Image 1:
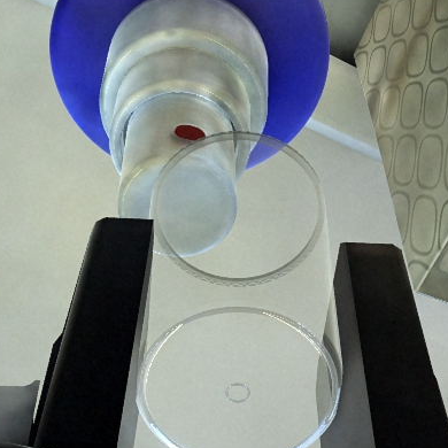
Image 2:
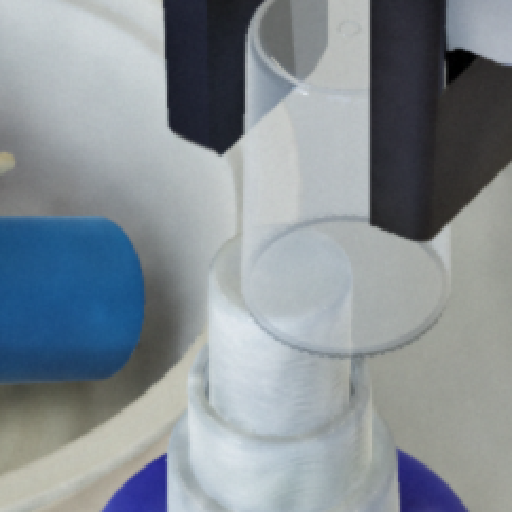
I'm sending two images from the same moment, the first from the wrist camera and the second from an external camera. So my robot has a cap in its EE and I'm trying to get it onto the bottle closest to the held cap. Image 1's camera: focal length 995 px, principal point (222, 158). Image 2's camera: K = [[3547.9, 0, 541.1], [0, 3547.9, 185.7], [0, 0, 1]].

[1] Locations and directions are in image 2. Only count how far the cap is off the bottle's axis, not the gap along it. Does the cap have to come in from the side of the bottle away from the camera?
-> No

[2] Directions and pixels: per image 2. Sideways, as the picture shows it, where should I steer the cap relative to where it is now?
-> Further left
